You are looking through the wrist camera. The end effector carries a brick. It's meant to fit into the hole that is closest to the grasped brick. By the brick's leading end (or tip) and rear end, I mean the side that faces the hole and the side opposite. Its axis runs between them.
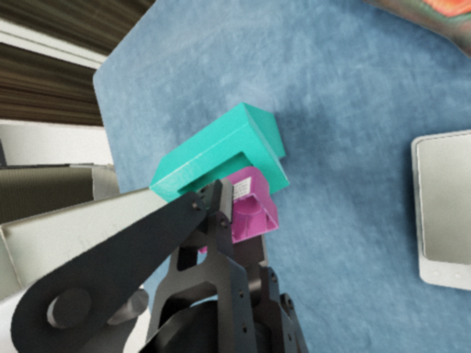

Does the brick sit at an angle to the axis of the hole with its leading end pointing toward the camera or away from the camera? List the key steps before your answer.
Leading end at (231, 191)
10 mm back along its center line: (229, 199)
If it were straight, that would be at (231, 200)
The difference has a component of 0.5 px toward the camera
At about 0.97 px/mm, that's 0.5 / 0.97 = 0.5 mm
Its rear end leans asin(0.5 / 10) = 3° that way, so its leading end points away from the camera
=> Away
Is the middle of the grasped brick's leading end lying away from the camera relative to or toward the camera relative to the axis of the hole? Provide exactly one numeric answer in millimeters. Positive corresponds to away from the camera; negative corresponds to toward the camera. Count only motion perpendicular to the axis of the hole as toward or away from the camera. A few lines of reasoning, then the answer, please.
Leading end at (231, 191), hole at (220, 185)
Gap along the axis ≈ 6.2 mm
Pushed straight in, it lands at (230, 186)
Its miss has a component of 1.7 px away from the camera
Scale that way ≈ 0.95 px/mm
Offset = 1.7 / 0.95 = 1.8 mm
=> +1.8
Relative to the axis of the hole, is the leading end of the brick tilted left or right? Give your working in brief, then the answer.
Leading end at (231, 191)
10 mm back along its center line: (229, 199)
If it were straight, that would be at (231, 200)
The difference has a component of 2.3 px left
At about 1.33 px/mm, that's 2.3 / 1.33 = 1.7 mm
Its rear end leans asin(1.7 / 10) = 10° that way, so its leading end points right
=> Right
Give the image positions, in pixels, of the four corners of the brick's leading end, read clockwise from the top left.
(192, 193), (254, 162), (273, 189), (212, 215)
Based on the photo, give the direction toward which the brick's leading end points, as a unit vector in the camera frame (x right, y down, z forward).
[0.11, -0.55, 0.83]
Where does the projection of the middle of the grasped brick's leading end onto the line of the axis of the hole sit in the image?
(220, 190)
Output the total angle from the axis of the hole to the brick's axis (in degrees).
11
